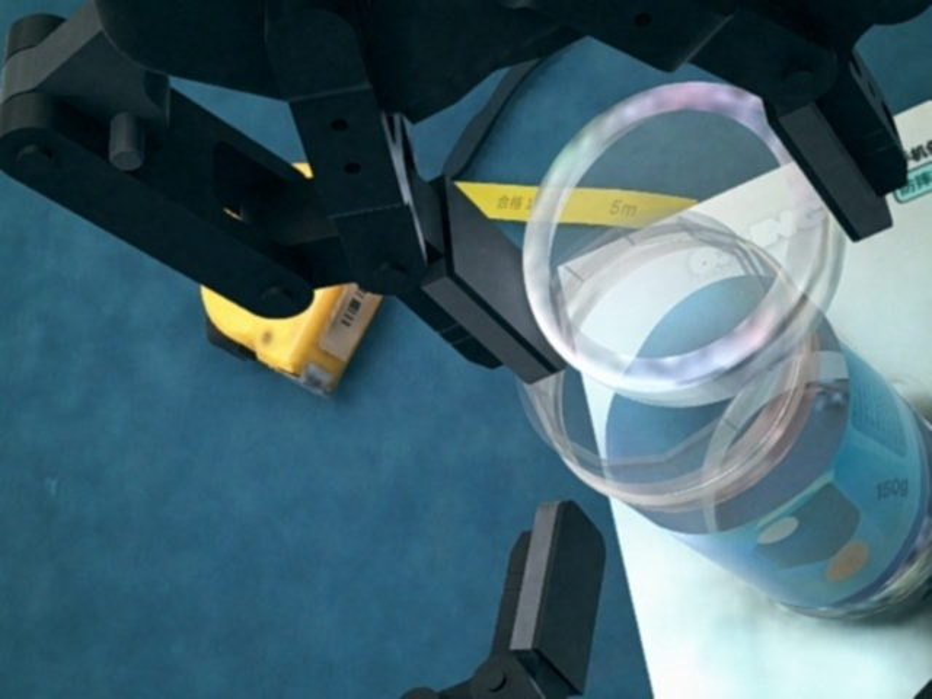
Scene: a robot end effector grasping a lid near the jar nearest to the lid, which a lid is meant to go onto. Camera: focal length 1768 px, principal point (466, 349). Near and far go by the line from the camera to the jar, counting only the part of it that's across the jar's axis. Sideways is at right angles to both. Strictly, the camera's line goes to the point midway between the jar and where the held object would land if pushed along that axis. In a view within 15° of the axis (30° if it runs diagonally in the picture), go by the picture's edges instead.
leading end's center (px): (691, 252)
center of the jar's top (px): (638, 336)
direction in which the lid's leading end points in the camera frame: [0.48, 0.26, 0.84]

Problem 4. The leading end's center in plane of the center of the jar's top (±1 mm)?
no
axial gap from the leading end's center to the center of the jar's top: 0.013 m
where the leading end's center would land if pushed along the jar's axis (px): (721, 281)

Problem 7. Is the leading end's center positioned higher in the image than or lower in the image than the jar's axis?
higher

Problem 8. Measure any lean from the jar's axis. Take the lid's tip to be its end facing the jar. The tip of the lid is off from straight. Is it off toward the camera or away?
away

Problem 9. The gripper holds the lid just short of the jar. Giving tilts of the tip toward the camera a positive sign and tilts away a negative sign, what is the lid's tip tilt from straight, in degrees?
-5°

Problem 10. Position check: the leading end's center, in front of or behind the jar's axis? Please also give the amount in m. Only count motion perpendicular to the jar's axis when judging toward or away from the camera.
in front, 0.005 m

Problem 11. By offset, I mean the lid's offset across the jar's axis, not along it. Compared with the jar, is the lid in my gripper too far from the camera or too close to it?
It's too close to the camera.

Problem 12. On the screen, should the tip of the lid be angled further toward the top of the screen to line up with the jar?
No

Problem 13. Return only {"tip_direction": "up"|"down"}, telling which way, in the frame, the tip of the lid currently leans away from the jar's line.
{"tip_direction": "up"}
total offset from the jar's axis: 0.018 m
